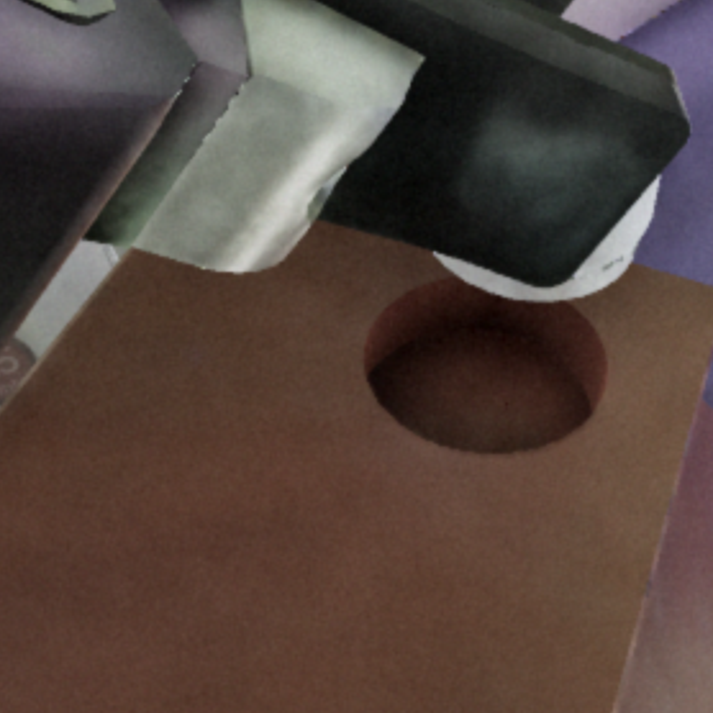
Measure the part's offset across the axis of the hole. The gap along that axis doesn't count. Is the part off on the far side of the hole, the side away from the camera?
Yes
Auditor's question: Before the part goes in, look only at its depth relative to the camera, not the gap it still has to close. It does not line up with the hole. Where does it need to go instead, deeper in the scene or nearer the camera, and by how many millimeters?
Nearer the camera, 9.2 mm
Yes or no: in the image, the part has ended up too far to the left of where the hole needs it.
No
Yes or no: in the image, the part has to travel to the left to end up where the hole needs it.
Yes
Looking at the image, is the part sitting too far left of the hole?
No
